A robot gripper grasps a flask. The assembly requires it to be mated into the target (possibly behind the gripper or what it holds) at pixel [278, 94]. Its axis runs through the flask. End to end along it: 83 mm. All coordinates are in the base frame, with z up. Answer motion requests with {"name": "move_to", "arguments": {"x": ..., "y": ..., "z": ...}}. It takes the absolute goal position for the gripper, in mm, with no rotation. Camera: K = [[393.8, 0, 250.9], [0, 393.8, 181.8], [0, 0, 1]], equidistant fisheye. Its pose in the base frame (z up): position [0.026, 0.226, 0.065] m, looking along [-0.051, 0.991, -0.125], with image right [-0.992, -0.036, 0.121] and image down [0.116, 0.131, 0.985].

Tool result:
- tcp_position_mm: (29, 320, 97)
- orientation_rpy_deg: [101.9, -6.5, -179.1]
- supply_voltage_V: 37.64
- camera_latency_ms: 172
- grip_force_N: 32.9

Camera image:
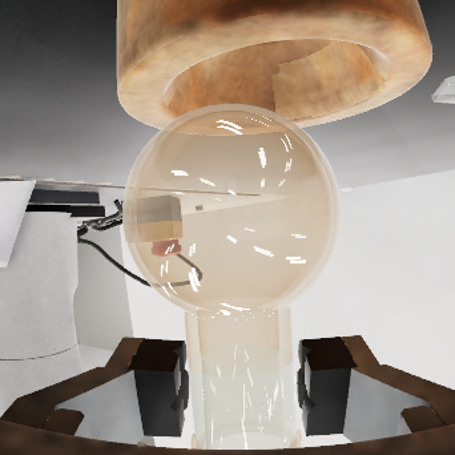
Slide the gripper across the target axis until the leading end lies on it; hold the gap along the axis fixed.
{"name": "move_to", "arguments": {"x": 16, "y": 323, "z": 97}}
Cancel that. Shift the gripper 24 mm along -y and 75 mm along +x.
{"name": "move_to", "arguments": {"x": 104, "y": 296, "z": 97}}
